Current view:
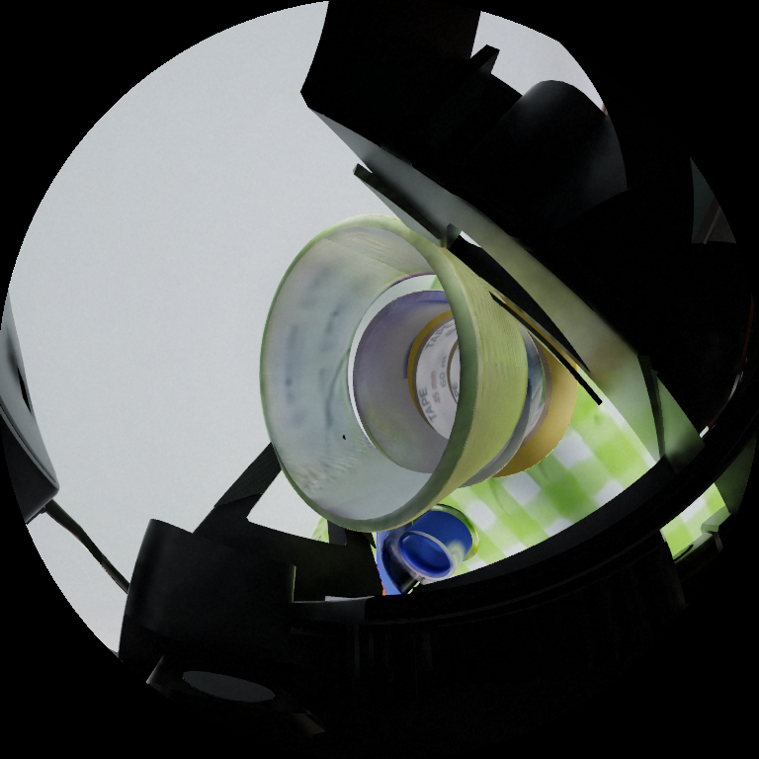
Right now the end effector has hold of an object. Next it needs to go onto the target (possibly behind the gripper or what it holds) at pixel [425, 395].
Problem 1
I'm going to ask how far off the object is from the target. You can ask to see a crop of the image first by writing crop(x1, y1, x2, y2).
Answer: crop(200, 160, 620, 580)
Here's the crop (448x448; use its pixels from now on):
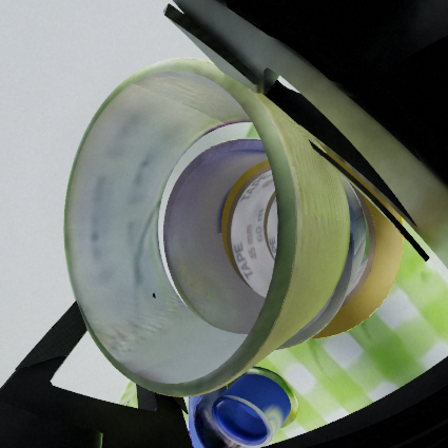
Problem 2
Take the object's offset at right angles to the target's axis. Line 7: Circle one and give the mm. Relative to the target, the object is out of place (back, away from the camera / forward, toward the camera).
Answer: Forward, toward the camera, 3 mm
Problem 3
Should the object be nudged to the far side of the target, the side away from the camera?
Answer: Yes
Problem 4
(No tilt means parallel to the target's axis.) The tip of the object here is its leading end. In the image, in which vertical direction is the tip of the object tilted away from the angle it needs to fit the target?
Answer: Down
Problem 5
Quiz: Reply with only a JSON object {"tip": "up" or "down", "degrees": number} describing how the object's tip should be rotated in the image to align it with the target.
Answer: {"tip": "up", "degrees": 9}
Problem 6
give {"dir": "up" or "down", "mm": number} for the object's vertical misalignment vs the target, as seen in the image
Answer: {"dir": "up", "mm": 9}
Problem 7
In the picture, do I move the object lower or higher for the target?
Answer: Move it lower in the picture.
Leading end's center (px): (230, 228)
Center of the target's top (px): (240, 251)
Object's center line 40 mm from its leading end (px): (137, 226)
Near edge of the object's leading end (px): (343, 185)
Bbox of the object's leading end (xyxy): [152, 112, 350, 343]
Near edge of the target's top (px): (349, 216)
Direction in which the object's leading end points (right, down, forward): [0.67, -0.01, 0.74]
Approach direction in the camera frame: [0.65, -0.16, 0.75]
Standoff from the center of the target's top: 7 mm
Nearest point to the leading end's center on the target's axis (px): (230, 255)
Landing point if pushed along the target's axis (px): (240, 225)
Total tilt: 9 degrees
